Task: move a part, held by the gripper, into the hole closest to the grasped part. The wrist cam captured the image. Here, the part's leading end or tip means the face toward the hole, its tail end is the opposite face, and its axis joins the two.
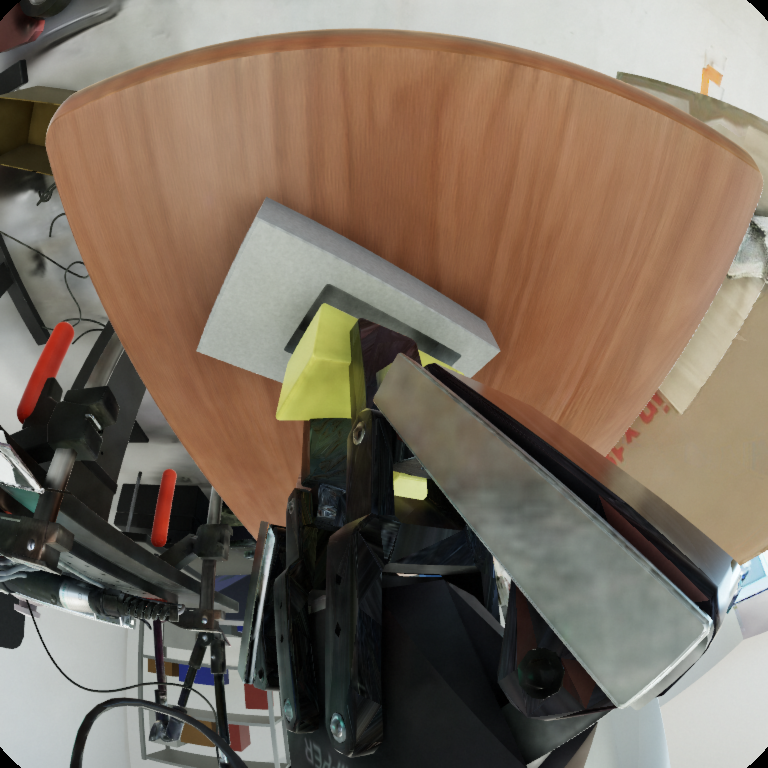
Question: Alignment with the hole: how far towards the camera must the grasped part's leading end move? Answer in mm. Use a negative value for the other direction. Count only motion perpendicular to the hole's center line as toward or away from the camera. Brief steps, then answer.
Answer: Leading end at (378, 366), hole at (377, 351)
Gap along the axis ≈ 8.8 mm
Pushed straight in, it lands at (376, 350)
Its miss has a component of 1.5 px nearer to the camera
Scale that way ≈ 1.95 px/mm
Offset = 1.5 / 1.95 = 0.8 mm
Answer: -0.8

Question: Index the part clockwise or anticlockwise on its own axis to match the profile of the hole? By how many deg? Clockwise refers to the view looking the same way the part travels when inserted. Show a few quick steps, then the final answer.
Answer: Across its leading end, its midline runs from (303, 333) to (442, 394)
Matched to the hole, that would run from (305, 329) to (439, 397)
So it's rolled about 3° anticlockwise
Answer: clockwise, 3°

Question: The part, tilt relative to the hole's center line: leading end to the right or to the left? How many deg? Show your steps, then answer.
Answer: Leading end at (378, 366)
10 mm back along its center line: (379, 386)
If it were straight, that would be at (382, 386)
The difference has a component of 2.4 px to the left
At about 2.94 px/mm, that's 2.4 / 2.94 = 0.8 mm
Its tail end leans asin(0.8 / 10) = 5° that way, so its leading end points to the right
Answer: right, 5°

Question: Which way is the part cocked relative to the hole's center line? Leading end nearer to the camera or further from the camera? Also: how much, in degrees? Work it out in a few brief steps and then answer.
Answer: If it were straight, the part would be seen about 45° from end-on
It's seen about 42° from end-on
Its tail end leans 45 - 42 = 3° nearer to the camera, so its leading end points further from the camera
Answer: further, 3°
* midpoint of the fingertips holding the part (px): (356, 368)
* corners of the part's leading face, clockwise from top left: (323, 300), (466, 371), (420, 415), (287, 361)
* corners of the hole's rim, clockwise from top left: (327, 282), (464, 354), (413, 401), (282, 350)
